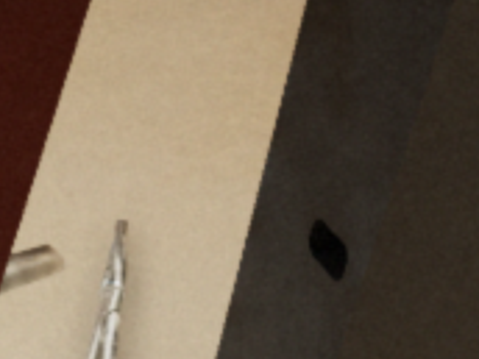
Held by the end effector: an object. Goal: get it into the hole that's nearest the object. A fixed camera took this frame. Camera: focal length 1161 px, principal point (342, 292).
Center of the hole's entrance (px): (327, 249)
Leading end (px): (58, 256)
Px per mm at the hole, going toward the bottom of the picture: 9.8
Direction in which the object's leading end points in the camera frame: [0.70, -0.30, 0.64]
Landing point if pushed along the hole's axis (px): (333, 232)

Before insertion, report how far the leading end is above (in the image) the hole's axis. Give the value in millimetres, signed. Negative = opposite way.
1.7

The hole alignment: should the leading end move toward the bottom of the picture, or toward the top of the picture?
Down

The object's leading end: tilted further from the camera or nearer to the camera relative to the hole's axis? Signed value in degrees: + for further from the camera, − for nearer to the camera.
8

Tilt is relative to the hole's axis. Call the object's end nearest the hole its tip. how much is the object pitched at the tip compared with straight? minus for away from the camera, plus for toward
-8°

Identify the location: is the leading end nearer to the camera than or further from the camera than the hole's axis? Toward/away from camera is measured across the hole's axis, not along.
Nearer
